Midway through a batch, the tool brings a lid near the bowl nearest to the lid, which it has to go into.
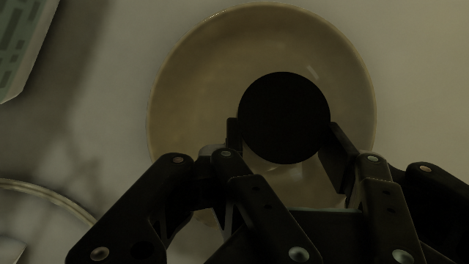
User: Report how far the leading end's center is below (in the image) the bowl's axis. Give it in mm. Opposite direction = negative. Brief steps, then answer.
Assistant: Leading end at (278, 121), bowl at (264, 129)
Gap along the axis ≈ 8.8 mm
Pushed straight in, it lands at (275, 119)
Its miss has a component of 10.0 px up in the image
Scale that way ≈ 1.66 px/mm
Offset = 10.0 / 1.66 = 6.0 mm
Final answer: -6.0
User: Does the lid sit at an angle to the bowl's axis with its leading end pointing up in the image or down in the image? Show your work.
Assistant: Leading end at (278, 121)
10 mm back along its center line: (282, 118)
If it were straight, that would be at (282, 125)
The difference has a component of 6.6 px up in the image
At about 1.85 px/mm, that's 6.6 / 1.85 = 3.6 mm
Its tail end leans asin(3.6 / 10) = 21° that way, so its leading end points down in the image
Final answer: down
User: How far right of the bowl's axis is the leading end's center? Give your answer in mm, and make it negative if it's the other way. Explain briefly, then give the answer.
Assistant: Leading end at (278, 121), bowl at (264, 129)
Gap along the axis ≈ 8.8 mm
Pushed straight in, it lands at (275, 119)
Its miss has a component of 11.3 px right
Scale that way ≈ 1.68 px/mm
Offset = 11.3 / 1.68 = 6.7 mm
Final answer: 6.7
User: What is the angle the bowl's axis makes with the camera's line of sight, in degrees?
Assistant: 15°
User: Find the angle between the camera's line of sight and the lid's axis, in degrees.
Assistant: 16°
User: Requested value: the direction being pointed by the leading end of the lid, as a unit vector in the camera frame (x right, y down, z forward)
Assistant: [-0.08, 0.14, 0.99]
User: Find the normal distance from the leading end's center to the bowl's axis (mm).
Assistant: 9.0 mm
